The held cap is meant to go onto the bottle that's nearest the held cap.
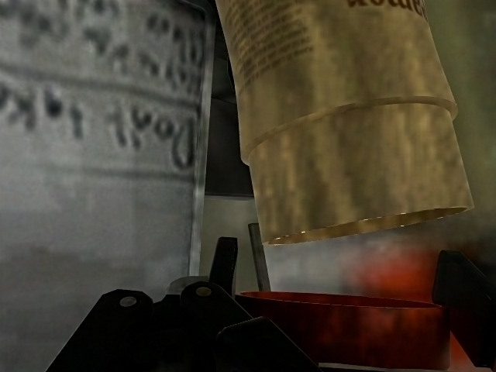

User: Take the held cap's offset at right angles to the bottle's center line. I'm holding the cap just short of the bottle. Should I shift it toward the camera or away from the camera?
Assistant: I should shift it toward the camera.
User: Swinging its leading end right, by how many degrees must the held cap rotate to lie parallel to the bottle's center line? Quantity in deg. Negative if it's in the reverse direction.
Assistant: -12
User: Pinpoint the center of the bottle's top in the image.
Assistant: (361, 228)
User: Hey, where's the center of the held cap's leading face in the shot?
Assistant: (336, 298)
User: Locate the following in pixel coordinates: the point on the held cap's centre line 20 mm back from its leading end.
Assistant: (335, 356)
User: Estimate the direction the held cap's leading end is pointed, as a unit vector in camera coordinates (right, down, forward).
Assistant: [0.05, -0.98, 0.19]
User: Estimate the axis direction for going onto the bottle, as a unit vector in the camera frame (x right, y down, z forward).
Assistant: [-0.16, -0.97, 0.20]
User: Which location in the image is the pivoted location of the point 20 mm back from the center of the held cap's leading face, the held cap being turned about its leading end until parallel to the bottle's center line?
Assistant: (347, 356)
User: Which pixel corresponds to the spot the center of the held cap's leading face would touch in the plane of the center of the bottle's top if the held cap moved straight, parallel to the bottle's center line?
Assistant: (324, 237)
